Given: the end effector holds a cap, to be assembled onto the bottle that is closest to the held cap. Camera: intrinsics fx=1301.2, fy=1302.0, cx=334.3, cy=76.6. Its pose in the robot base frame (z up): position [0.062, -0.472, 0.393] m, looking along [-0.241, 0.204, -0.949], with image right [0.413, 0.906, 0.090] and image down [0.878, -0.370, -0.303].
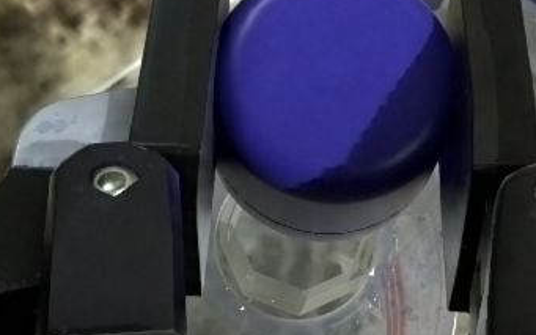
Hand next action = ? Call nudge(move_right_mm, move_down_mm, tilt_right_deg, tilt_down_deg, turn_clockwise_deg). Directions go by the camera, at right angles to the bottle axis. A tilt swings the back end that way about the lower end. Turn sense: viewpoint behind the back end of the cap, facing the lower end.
nudge(-0.7, 5.6, 1, 4, 0)

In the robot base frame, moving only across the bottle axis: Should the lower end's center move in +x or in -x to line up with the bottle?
+x

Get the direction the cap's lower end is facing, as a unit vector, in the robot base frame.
[0.07, -0.02, -1.00]

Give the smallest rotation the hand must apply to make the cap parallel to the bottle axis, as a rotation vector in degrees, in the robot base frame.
[1, 4, 0]

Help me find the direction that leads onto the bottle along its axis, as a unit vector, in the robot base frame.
[0.00, 0.00, -1.00]
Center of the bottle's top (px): [302, 218]
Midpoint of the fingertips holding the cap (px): [333, 26]
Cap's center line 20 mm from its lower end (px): [336, 71]
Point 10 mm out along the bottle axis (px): [307, 203]

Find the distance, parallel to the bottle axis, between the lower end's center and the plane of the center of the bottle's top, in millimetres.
Hard to tell from nearly end-on: about 14 to 34 mm. A side view would settle it.
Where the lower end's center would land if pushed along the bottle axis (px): [308, 180]
